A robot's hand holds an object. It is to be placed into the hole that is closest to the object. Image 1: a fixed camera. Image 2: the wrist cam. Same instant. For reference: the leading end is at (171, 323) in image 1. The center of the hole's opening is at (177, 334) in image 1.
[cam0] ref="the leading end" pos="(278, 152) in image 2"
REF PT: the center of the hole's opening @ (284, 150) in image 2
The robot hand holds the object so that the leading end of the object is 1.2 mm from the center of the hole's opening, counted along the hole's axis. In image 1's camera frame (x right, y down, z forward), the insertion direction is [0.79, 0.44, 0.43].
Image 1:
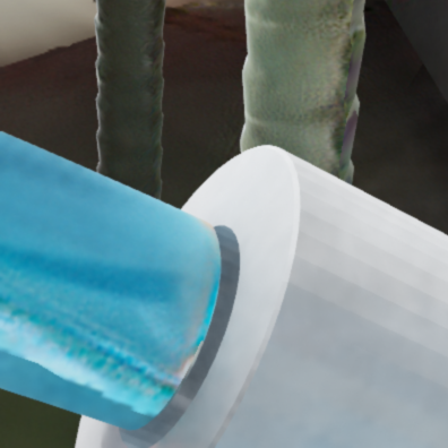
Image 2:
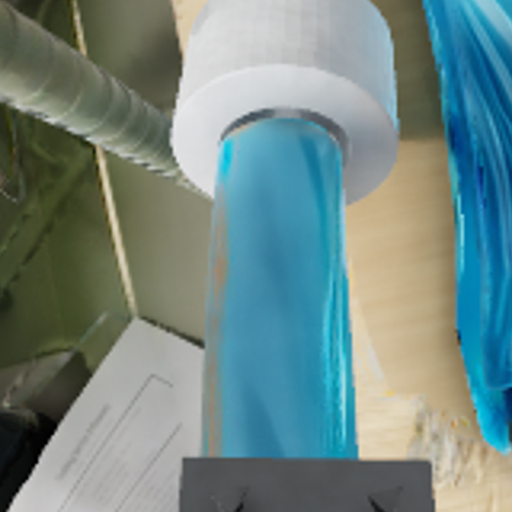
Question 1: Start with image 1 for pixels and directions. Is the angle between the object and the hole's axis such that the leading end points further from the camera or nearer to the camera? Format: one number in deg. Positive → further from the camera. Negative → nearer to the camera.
1.2
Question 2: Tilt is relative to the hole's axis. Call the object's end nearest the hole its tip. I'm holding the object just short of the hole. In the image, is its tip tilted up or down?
Up
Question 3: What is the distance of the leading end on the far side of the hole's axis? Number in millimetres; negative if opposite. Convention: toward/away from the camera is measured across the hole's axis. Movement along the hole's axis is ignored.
1.1
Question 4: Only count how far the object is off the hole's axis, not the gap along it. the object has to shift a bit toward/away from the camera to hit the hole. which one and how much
toward, 1.1 mm
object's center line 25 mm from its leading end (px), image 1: (32, 272)
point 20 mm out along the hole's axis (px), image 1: (68, 287)
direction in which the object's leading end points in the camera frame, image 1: [0.80, 0.39, 0.45]
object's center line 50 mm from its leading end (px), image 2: (280, 291)
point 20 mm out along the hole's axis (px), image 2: (281, 200)
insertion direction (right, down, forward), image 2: [0.04, -0.91, 0.41]
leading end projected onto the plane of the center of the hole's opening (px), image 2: (279, 149)
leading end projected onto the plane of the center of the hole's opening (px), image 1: (178, 326)
